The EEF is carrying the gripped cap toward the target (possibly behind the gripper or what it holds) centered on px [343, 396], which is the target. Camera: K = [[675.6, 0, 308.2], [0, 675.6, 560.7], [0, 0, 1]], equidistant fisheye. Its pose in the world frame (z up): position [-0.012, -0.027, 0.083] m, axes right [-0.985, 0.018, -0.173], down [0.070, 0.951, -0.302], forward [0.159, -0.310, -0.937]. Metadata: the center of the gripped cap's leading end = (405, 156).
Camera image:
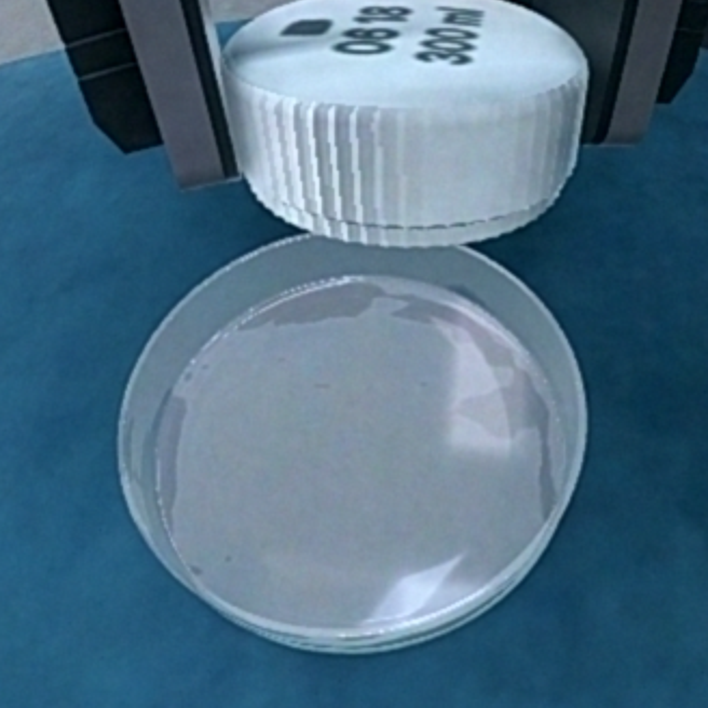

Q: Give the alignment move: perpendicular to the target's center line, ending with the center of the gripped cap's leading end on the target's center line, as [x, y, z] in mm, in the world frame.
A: [11.0, 24.9, 0.0]
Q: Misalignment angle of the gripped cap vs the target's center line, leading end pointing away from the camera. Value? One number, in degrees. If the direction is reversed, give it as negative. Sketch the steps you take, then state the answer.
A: If it were straight, the gripped cap would be seen about 52° from end-on
It's seen about 59° from end-on
Its top leans 59 - 52 = 7° further from the camera, so its leading end points nearer to the camera
Answer: -7
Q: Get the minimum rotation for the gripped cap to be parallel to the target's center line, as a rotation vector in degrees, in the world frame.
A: [-7, 4, 0]
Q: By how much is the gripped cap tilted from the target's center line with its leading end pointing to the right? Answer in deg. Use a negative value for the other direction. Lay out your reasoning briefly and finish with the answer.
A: Leading end at (405, 156)
10 mm back along its center line: (403, 86)
If it were straight, that would be at (398, 91)
The difference has a component of 6.1 px to the right
At about 8.75 px/mm, that's 6.1 / 8.75 = 0.7 mm
Its top leans asin(0.7 / 10) = 4° that way, so its leading end points to the left
Answer: -4
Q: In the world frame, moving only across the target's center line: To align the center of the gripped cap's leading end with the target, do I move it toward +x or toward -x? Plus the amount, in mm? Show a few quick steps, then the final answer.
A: Move to the right ≈ -11.8 mm, along [-1.00, -0.03, 0.00]
Move further from the camera ≈ -24.5 mm, along [0.03, -1.00, 0.00]
x: -11.8 × -1.0 + -24.5 × 0.03 = 11.1 mm
Answer: 11.1 mm +x
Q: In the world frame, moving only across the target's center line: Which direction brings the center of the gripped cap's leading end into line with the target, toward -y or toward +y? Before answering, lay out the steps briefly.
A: Move to the right ≈ -11.8 mm, along [-1.00, -0.03, 0.00]
Move further from the camera ≈ -24.5 mm, along [0.03, -1.00, 0.00]
y: -11.8 × -0.03 + -24.5 × -1.0 = 24.9 mm
Answer: +y
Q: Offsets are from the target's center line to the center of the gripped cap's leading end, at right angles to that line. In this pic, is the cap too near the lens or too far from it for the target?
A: Too far
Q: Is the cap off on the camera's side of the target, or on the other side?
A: the other side
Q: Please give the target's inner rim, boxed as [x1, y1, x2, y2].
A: [124, 230, 579, 629]
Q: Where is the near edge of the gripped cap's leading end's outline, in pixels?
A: (430, 248)
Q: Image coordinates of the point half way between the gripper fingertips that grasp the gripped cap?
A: (400, 80)
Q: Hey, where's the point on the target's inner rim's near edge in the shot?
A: (361, 629)
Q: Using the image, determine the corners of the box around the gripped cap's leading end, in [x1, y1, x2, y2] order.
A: [248, 92, 563, 249]
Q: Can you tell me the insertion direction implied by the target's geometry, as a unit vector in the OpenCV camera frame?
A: [0.17, 0.30, 0.94]
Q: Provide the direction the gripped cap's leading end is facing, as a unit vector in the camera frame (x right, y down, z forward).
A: [0.11, 0.43, 0.90]
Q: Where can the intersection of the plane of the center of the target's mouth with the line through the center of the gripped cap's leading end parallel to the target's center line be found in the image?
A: (412, 244)
